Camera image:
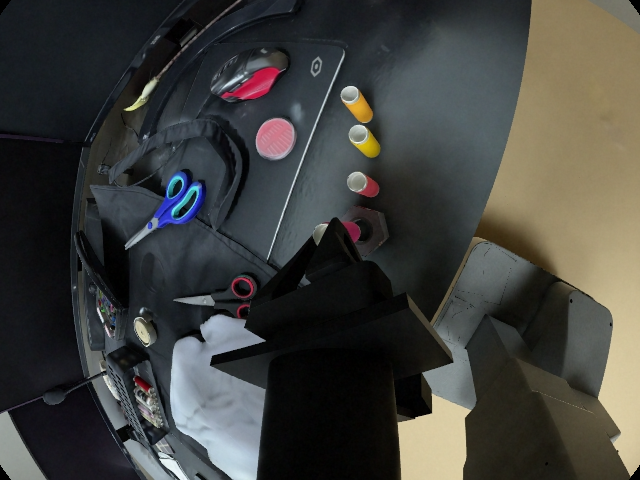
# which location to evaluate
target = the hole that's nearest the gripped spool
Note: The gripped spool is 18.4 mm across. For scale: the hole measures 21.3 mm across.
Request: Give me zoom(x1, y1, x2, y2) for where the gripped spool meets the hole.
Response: zoom(300, 180, 400, 280)
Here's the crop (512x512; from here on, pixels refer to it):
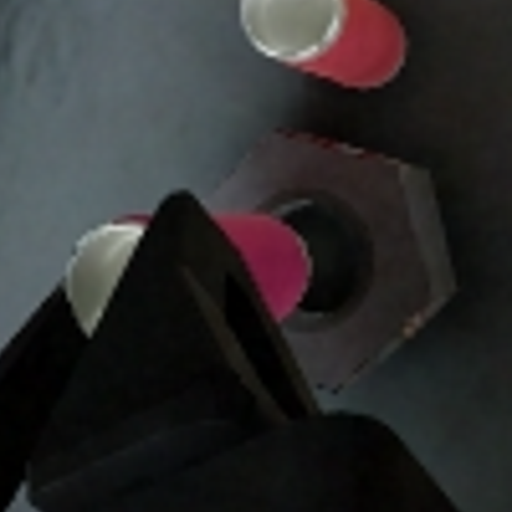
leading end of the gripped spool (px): (262, 268)
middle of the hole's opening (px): (304, 260)
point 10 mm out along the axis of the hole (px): (289, 262)
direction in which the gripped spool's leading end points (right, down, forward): [0.42, -0.07, 0.90]
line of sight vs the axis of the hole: 15°
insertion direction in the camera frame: [0.39, -0.07, 0.92]
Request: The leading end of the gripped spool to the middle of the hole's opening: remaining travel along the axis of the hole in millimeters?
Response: Unclear from nearly end-on: about 17 to 43 mm. A look from the side would settle it.
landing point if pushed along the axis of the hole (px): (293, 263)
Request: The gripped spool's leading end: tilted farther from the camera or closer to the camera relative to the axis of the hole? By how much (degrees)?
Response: Can't tell exactly from this view: somewhere between 14° closer and 32° farther. I'd look again from closer, or from another side.
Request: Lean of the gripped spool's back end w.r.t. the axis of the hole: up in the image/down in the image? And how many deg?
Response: Can't tell exactly from this view: somewhere between 20° up and 25° down. I'd look again from closer, or from another side.
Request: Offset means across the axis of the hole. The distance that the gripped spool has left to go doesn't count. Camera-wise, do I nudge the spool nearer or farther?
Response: nearer
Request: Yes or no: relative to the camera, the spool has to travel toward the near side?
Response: Yes
